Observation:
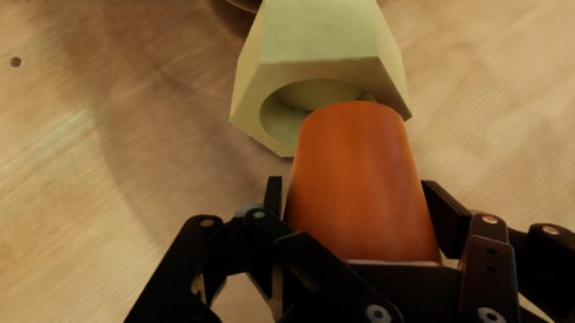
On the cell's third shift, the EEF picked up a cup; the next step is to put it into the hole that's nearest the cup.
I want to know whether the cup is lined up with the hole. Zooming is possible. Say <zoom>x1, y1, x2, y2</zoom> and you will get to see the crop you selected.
<zoom>250, 23, 550, 323</zoom>
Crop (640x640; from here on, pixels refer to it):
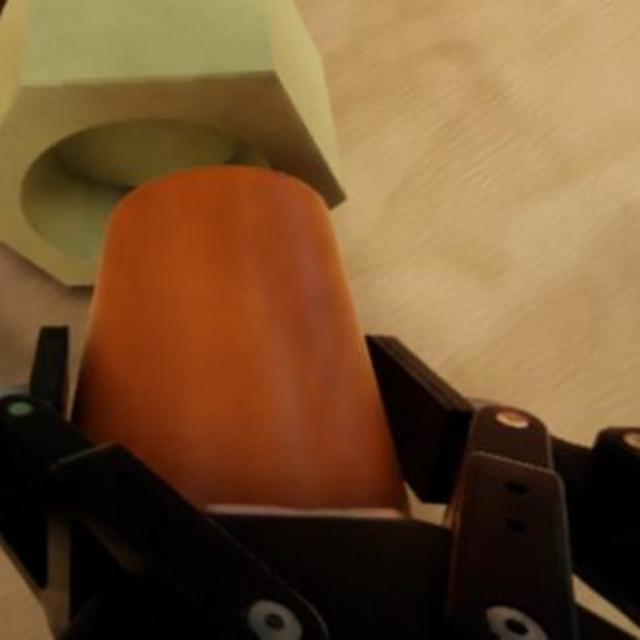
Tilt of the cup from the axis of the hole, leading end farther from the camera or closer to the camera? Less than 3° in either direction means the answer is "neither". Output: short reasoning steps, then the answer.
Leading end at (214, 218)
50 mm back along its center line: (220, 405)
If it were straight, that would be at (227, 399)
The difference has a component of 6.2 px farther from the camera
At about 1.35 px/mm, that's 6.2 / 1.35 = 4.6 mm
Its back end leans asin(4.6 / 50) = 5° that way, so its leading end points closer to the camera
Answer: Closer
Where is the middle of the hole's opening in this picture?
(145, 206)
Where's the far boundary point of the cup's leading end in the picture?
(212, 261)
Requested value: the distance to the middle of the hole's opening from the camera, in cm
18.0 cm
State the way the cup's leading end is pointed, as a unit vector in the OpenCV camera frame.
[0.05, -0.93, 0.37]
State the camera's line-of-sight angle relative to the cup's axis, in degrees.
61°
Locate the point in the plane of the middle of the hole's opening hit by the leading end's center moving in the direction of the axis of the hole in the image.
(213, 200)
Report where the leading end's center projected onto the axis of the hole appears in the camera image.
(145, 223)
